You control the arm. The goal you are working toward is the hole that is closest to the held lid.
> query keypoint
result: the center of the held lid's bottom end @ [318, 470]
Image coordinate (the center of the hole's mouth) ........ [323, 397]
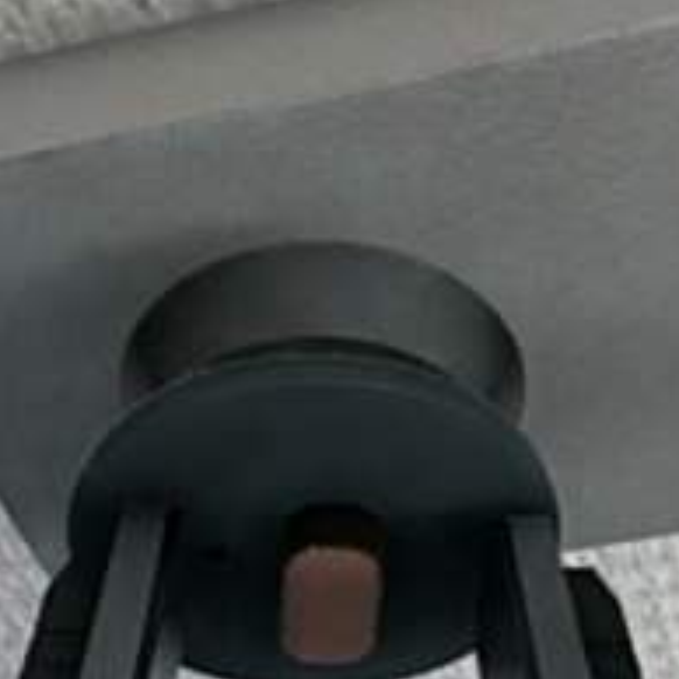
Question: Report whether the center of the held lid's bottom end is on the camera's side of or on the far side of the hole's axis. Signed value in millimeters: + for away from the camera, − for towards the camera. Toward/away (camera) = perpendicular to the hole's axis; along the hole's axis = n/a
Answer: -12
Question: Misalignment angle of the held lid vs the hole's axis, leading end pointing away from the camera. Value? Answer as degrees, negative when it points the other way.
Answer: 1
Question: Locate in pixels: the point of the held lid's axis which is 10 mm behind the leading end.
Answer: [315, 534]
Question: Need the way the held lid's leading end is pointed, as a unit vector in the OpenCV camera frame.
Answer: [-0.03, -0.53, 0.85]
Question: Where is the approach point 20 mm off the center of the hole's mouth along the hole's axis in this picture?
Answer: [318, 505]
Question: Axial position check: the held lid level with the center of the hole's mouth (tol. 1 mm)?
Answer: No
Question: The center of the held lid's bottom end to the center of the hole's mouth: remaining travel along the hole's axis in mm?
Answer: 24 mm
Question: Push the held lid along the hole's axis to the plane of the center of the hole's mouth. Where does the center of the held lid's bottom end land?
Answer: [324, 340]
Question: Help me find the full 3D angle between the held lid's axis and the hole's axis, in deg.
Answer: 1
